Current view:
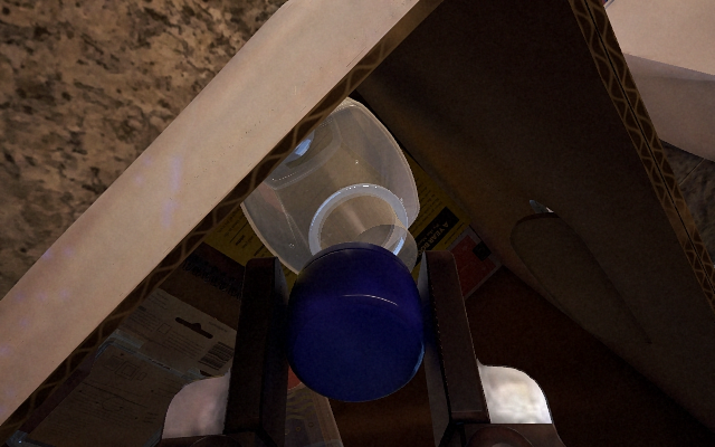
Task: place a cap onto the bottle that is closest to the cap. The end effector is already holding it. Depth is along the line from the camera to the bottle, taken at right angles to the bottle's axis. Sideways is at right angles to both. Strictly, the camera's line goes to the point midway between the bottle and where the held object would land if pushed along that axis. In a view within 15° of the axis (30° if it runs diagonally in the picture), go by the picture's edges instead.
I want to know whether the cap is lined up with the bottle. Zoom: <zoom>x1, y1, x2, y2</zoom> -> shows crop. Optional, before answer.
<zoom>180, 120, 480, 420</zoom>
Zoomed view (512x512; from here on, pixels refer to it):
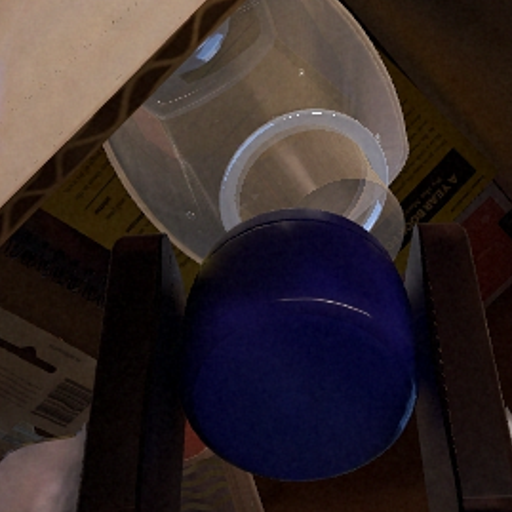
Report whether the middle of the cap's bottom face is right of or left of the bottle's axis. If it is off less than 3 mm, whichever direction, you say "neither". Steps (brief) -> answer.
Leading end at (297, 295), bottle at (342, 241)
Gap along the axis ≈ 12.0 mm
Pushed straight on, it lands at (274, 254)
Its miss has a component of 63.6 px left
Scale that way ≈ 6.12 px/mm
Offset = 63.6 / 6.12 = 10.4 mm
Answer: Left
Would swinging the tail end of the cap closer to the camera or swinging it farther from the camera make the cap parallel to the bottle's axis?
Farther
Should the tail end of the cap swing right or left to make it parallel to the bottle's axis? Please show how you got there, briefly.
Leading end at (297, 295)
20 mm back along its center line: (299, 389)
If it were straight, that would be at (347, 384)
The difference has a component of 42.4 px left
At about 8.21 px/mm, that's 42.4 / 8.21 = 5.2 mm
Its tail end leans asin(5.2 / 20) = 15° that way, so its leading end points right
Answer: Right
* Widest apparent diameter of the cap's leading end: 205 px
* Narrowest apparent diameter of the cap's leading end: 171 px
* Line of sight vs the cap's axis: 35°
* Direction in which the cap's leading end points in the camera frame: [-0.02, -0.42, 0.91]
